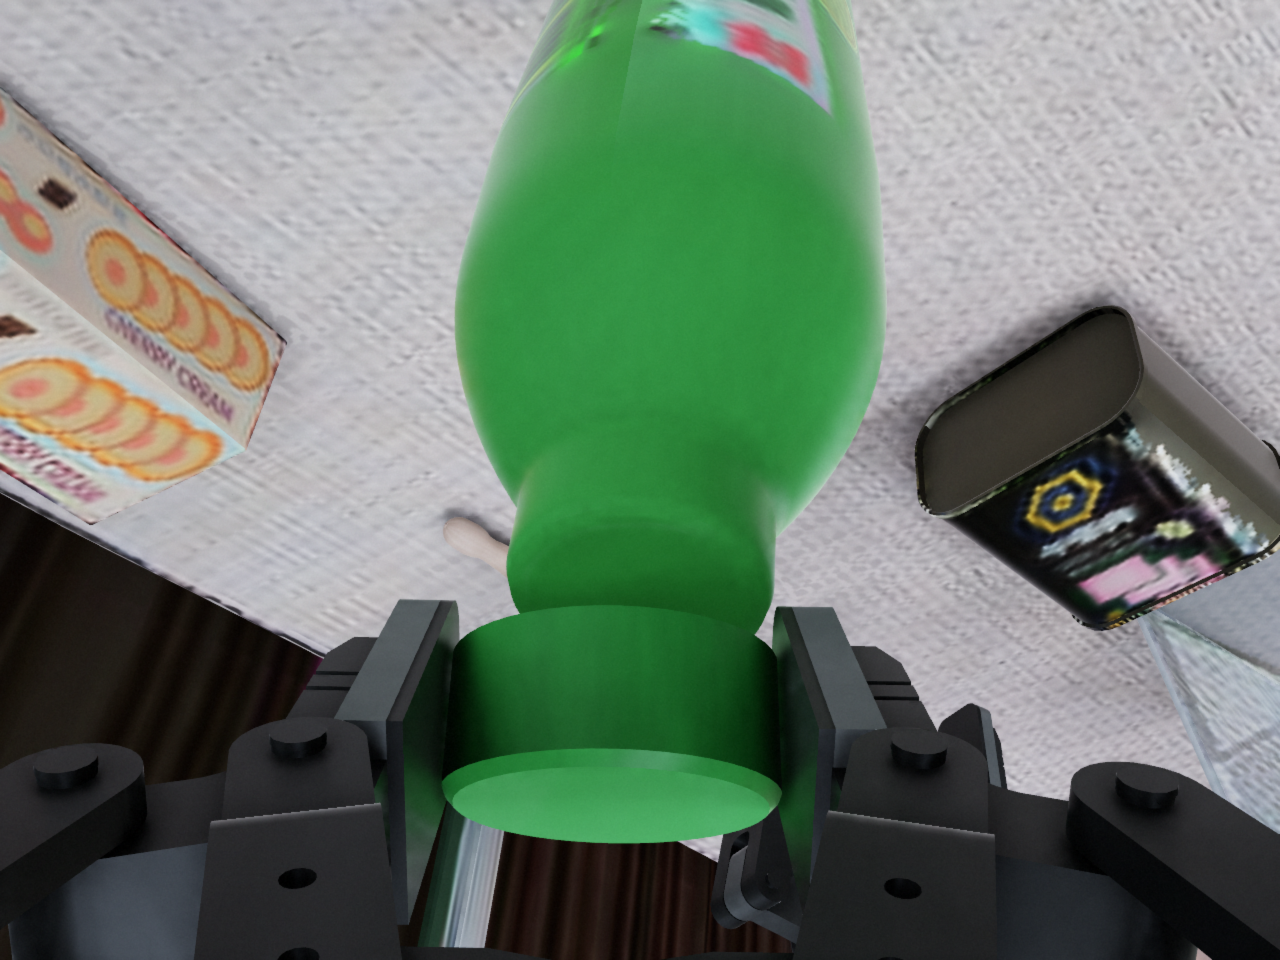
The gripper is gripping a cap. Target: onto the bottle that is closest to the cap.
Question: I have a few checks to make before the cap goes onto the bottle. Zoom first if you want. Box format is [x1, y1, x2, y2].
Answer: [450, 380, 990, 920]
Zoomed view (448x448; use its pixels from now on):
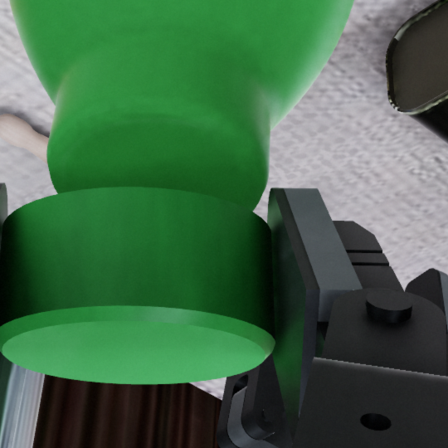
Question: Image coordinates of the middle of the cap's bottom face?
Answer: (136, 237)
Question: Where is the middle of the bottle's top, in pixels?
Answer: (155, 180)
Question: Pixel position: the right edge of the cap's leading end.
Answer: (270, 242)
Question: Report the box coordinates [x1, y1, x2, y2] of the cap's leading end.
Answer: [2, 186, 270, 278]
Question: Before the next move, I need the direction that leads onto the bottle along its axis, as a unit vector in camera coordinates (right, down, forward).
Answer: [0.09, -0.73, 0.67]
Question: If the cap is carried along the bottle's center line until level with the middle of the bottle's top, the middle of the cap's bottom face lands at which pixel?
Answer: (142, 195)
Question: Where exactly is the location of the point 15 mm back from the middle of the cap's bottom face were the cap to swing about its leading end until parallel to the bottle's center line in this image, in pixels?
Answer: (125, 327)
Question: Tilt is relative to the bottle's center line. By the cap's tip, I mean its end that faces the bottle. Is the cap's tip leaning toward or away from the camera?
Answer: It's leaning toward the camera.
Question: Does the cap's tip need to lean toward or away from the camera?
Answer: It needs to lean away from the camera.
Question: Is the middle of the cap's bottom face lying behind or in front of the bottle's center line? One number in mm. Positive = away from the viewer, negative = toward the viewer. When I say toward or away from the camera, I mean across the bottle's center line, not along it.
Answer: 4
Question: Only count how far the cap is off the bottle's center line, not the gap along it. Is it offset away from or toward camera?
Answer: Away
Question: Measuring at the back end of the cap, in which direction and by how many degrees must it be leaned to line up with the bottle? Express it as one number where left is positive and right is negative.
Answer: +5°
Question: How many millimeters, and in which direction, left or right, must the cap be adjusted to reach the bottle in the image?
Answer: 2 mm, right
